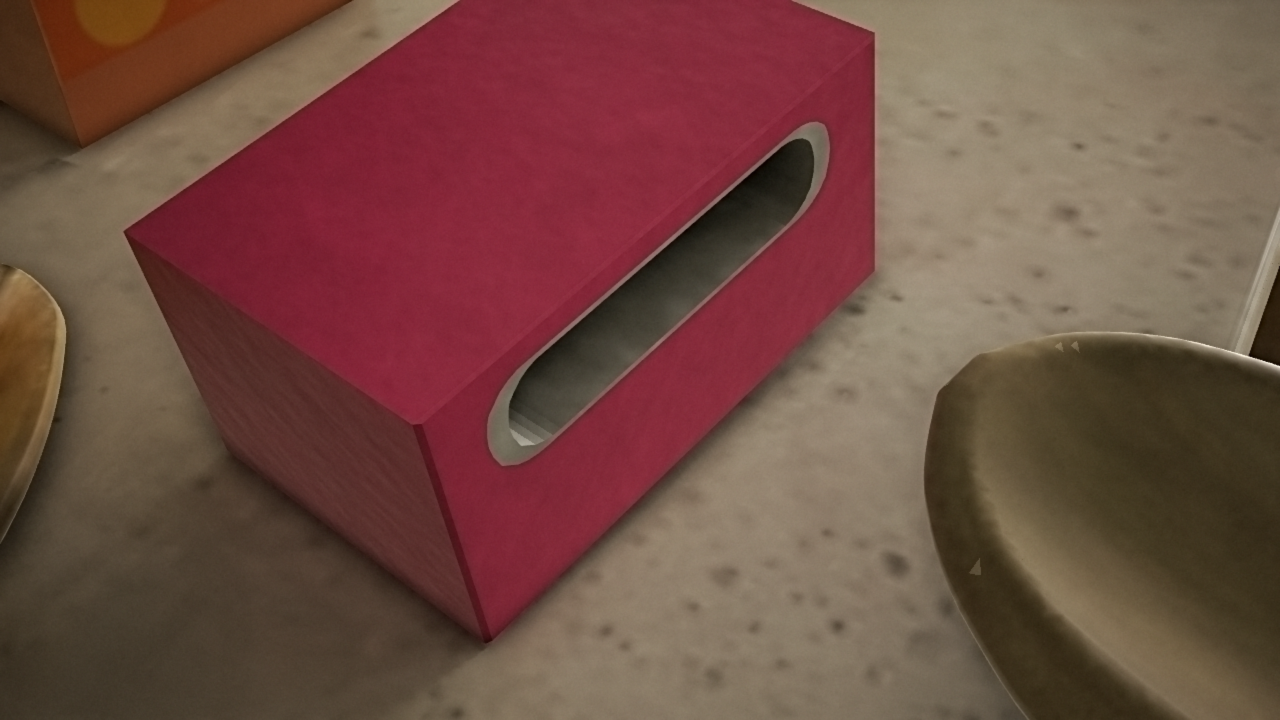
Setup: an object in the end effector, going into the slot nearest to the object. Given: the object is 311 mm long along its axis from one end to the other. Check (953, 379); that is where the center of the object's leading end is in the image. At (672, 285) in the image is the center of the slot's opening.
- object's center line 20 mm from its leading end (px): (1102, 486)
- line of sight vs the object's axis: 77°
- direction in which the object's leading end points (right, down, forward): [-0.72, -0.57, 0.38]
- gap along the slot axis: 32.9 mm
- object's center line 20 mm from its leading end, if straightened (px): (1113, 461)
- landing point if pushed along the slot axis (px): (727, 264)
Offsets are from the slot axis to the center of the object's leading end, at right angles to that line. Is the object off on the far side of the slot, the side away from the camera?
Yes
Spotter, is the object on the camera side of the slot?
No
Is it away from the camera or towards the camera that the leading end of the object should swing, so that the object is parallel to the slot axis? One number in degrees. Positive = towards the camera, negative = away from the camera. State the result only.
-8
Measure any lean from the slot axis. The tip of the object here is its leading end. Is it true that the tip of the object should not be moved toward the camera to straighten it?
Yes
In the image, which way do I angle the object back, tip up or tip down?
Tip down
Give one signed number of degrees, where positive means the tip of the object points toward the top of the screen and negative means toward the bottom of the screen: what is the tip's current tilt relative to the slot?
9
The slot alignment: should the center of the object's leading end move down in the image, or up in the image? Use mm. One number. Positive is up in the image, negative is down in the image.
-5.3
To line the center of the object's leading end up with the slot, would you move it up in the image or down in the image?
down
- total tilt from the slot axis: 11°
